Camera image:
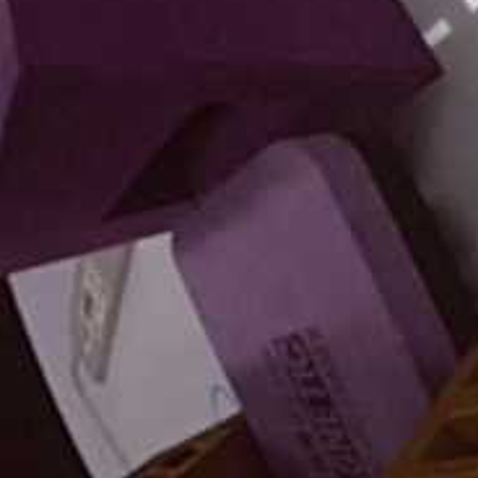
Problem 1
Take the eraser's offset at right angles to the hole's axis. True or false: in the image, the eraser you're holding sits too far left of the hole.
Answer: False

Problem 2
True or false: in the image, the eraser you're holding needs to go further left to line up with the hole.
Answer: True
